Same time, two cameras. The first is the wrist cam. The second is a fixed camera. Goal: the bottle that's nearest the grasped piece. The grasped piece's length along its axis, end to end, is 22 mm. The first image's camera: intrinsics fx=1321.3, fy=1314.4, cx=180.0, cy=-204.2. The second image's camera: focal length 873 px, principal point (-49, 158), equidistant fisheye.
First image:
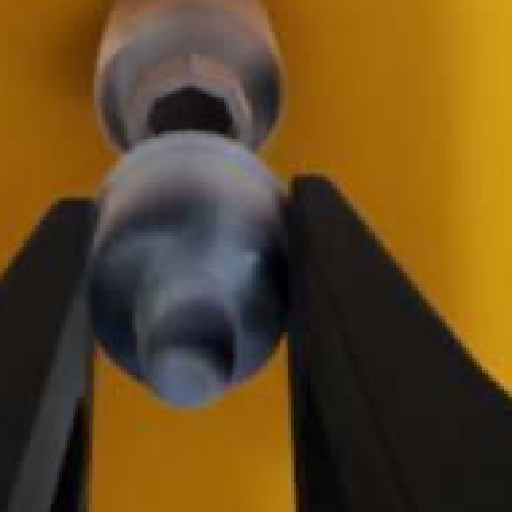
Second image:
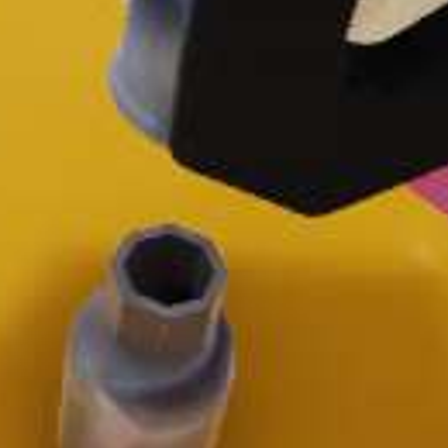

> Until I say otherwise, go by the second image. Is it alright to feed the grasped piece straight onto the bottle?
No. Swing the grasped piece's back end 5° to the left, pivoting on its leading end. Then guide it straight on.
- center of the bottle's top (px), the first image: (189, 133)
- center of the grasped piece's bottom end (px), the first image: (193, 225)
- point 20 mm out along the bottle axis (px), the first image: (188, 205)
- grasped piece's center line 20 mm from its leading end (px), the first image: (190, 358)
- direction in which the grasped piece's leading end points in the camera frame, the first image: [0.02, -0.13, 0.99]
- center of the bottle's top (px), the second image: (168, 268)
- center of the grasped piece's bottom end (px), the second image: (203, 93)
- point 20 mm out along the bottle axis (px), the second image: (194, 128)
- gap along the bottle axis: 23.7 mm
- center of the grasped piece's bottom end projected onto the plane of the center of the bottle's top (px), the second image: (172, 265)
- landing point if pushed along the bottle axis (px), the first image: (194, 136)
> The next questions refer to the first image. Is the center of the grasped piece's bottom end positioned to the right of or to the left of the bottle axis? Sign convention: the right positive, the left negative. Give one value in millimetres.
0.4
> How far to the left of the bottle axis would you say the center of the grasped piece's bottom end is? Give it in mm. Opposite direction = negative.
-0.4
